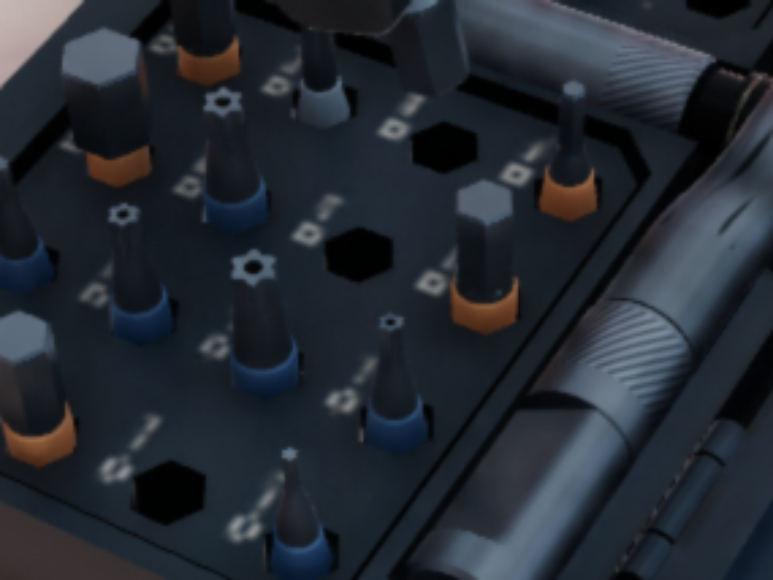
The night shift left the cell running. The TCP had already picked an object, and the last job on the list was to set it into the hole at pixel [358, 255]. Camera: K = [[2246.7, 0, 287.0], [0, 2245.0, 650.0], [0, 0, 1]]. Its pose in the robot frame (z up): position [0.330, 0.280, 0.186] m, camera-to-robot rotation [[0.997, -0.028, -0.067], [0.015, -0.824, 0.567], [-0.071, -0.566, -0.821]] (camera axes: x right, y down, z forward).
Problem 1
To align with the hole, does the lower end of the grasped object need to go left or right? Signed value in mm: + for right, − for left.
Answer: -8.5

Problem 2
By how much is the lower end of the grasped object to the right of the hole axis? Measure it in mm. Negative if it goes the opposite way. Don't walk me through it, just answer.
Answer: 8.5

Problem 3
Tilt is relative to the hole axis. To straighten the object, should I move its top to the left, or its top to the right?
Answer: Top to the right

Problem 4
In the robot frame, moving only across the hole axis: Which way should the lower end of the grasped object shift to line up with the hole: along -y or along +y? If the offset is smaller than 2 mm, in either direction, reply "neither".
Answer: neither

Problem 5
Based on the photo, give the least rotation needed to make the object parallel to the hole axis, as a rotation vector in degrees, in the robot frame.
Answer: [4, 11, 0]

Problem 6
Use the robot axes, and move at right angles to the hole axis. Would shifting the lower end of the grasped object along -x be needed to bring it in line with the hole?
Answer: Yes

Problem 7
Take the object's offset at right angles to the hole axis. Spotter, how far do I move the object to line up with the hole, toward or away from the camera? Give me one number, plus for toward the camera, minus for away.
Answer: +1.4 mm

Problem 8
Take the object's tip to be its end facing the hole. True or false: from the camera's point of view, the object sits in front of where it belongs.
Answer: False

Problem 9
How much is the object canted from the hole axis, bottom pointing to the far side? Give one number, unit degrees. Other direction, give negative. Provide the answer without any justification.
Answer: -4
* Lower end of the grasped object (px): (436, 77)
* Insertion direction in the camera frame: [0.07, 0.57, 0.82]
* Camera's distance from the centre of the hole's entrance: 23.7 cm
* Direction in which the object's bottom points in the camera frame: [0.26, 0.61, 0.75]
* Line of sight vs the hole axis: 45°

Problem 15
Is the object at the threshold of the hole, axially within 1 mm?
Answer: No
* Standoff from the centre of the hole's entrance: 22.0 mm
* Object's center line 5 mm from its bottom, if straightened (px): (435, 35)
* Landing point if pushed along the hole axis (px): (440, 241)
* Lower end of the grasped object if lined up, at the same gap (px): (348, 91)
